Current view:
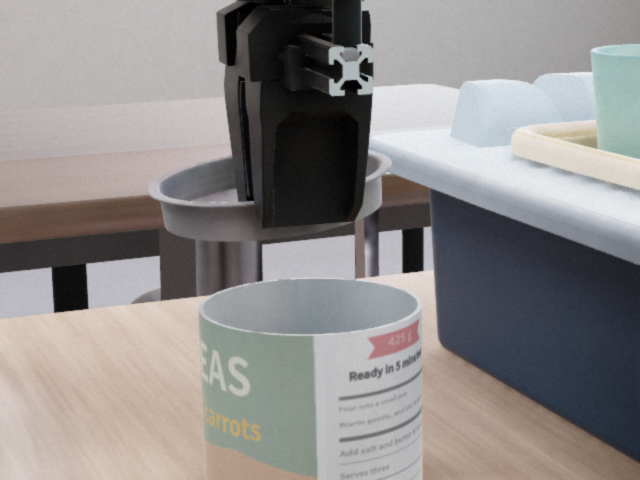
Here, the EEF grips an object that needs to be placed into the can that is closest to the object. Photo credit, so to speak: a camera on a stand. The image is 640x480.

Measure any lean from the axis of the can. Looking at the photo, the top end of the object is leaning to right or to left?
left
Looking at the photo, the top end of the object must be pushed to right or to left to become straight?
right
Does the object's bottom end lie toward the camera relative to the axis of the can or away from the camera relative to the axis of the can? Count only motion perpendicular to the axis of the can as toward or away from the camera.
Toward
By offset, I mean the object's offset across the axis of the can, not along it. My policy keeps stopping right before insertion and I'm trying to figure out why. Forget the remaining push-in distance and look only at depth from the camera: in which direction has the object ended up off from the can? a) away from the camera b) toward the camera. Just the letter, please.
b
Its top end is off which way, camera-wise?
Toward the camera.
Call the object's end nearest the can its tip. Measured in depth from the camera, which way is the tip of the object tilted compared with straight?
Away from the camera
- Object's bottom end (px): (274, 211)
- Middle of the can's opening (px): (310, 304)
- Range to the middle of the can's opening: 41.3 cm
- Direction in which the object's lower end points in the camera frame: [0.10, 0.96, 0.25]
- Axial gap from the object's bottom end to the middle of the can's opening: 29 mm
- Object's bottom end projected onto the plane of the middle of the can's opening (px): (276, 314)
